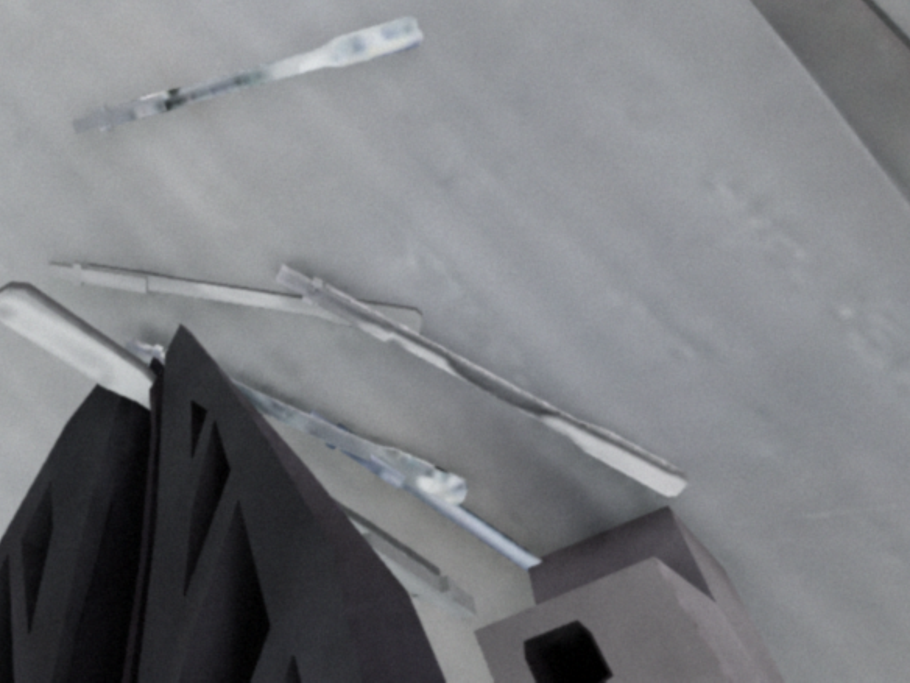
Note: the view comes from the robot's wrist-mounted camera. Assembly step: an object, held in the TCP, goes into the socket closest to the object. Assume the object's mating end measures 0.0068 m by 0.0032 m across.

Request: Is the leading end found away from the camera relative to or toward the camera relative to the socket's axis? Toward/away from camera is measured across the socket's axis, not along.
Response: away

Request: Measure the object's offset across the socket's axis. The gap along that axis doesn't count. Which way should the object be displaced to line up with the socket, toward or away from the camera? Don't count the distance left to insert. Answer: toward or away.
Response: toward
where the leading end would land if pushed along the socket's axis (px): (533, 642)
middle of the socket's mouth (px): (564, 660)

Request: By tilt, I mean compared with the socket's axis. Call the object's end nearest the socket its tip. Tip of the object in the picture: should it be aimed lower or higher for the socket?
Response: higher

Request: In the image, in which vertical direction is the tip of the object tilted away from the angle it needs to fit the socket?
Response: Down
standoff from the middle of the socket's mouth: 27.2 mm

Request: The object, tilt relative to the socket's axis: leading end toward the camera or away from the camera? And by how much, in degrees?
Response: toward, 4°

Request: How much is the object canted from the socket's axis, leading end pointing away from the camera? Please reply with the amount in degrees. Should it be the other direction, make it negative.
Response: -4
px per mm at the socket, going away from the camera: 6.6

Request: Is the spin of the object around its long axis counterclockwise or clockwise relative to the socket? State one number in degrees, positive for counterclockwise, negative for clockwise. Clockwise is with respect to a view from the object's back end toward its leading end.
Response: -12

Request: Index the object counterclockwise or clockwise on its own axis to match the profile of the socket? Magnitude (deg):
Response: counterclockwise, 12°

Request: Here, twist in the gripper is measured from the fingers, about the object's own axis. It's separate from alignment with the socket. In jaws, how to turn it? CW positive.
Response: -4°

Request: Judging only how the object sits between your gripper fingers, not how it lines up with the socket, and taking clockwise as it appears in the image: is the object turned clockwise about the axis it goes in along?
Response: Yes
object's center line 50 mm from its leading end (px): (281, 487)
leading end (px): (464, 608)
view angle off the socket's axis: 21°
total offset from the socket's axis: 5.5 mm
